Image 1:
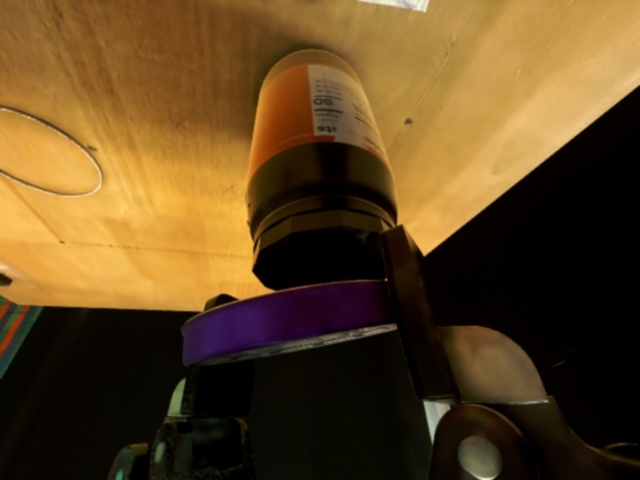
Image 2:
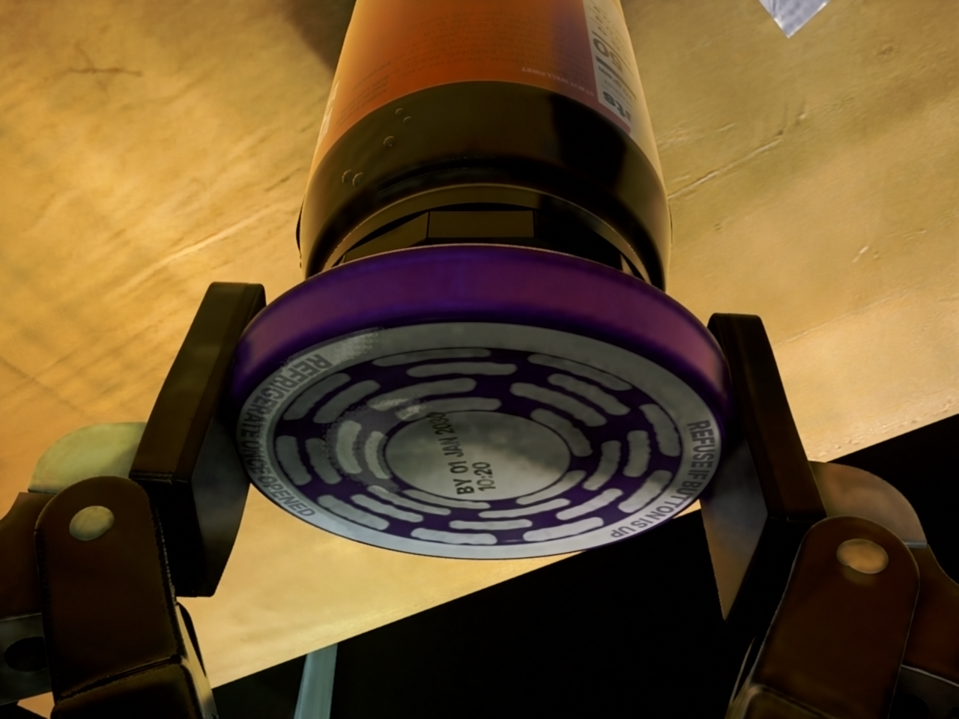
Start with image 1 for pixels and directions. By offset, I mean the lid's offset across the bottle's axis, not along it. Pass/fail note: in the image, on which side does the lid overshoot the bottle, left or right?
Left

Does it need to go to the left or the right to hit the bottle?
right

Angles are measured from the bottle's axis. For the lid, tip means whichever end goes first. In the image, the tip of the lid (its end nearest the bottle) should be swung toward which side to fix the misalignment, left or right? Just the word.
right

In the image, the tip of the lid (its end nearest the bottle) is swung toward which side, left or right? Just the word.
left

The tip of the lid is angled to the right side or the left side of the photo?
It is angled to the left side.

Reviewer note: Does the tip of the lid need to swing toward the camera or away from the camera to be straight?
The tip needs to swing 10° away from the camera.

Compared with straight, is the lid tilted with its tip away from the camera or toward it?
It's tilted with its tip toward the camera.

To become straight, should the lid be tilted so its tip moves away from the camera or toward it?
It should be tilted so its tip moves away from the camera.

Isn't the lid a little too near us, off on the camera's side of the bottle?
Yes

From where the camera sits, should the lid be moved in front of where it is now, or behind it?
behind
